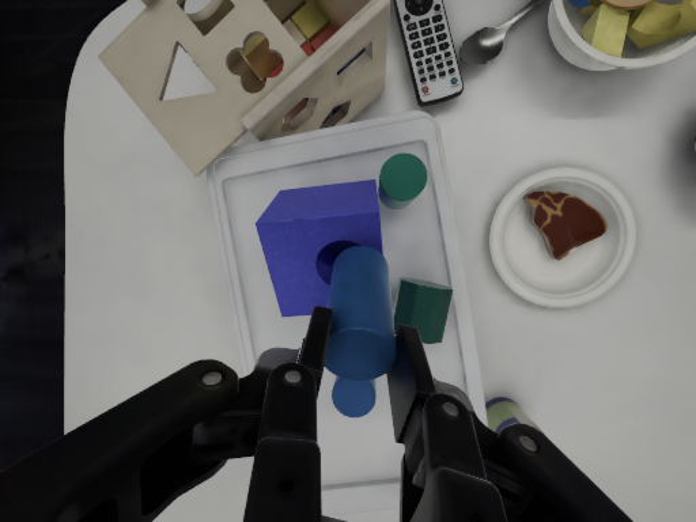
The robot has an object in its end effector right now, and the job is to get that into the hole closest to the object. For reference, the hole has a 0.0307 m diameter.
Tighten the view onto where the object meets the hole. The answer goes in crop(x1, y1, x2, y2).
crop(270, 170, 470, 370)
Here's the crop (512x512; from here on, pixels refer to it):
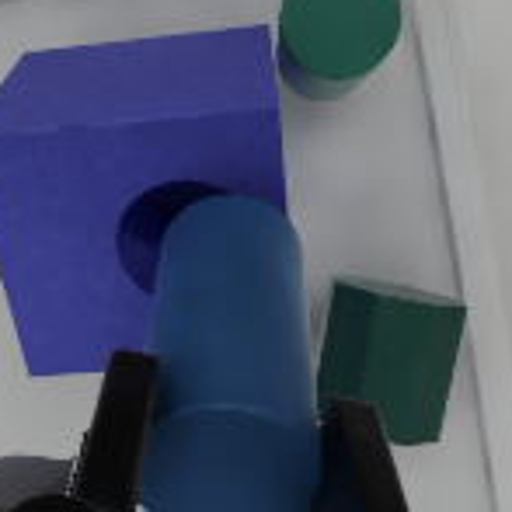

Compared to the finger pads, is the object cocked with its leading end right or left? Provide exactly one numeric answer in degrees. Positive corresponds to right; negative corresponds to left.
-1

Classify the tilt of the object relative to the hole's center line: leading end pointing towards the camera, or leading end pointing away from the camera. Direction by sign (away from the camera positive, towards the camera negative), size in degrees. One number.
-3

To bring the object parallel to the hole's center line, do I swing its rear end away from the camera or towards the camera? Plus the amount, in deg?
towards, 3°
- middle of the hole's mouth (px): (187, 245)
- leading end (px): (231, 254)
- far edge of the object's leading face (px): (227, 310)
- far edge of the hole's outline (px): (184, 305)
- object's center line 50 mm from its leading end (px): (225, 430)
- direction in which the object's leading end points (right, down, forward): [0.05, -0.54, 0.84]
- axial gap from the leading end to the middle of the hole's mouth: 4 mm
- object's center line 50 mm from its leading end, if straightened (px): (229, 417)
